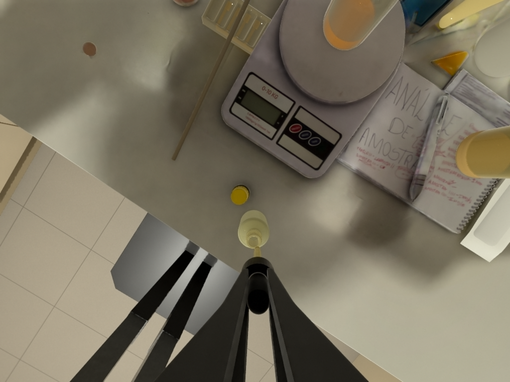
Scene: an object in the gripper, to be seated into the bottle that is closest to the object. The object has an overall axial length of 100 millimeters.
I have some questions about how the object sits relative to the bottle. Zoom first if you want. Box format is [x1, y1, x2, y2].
[210, 180, 310, 280]
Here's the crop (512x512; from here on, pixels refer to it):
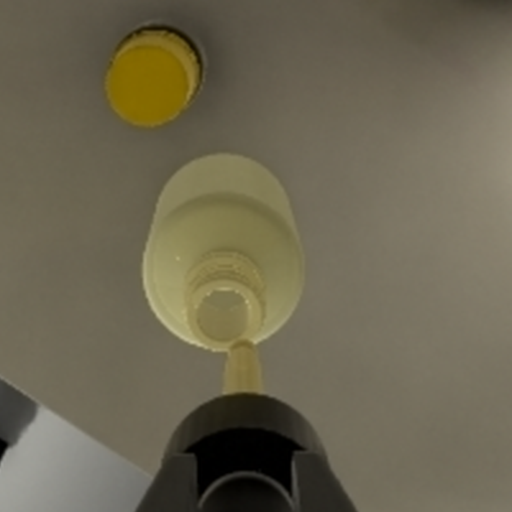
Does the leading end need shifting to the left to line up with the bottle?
Yes
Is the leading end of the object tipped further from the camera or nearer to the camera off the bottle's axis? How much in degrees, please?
Further, 9 degrees
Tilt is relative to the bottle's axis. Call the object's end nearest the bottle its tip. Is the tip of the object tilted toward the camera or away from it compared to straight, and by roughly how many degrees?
Away from the camera, 9°
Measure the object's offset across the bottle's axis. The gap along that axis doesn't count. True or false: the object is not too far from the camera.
False
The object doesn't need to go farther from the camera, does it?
No, it doesn't.
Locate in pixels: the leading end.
(242, 349)
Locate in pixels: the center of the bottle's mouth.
(224, 315)
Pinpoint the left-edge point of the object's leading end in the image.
(228, 350)
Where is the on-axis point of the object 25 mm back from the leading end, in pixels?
(243, 389)
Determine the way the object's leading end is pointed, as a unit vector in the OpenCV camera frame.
[0.01, 0.05, 1.00]
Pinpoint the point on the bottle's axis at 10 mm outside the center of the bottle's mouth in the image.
(224, 334)
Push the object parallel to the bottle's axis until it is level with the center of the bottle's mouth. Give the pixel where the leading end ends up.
(241, 334)
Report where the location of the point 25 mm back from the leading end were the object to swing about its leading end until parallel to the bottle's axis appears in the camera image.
(245, 410)
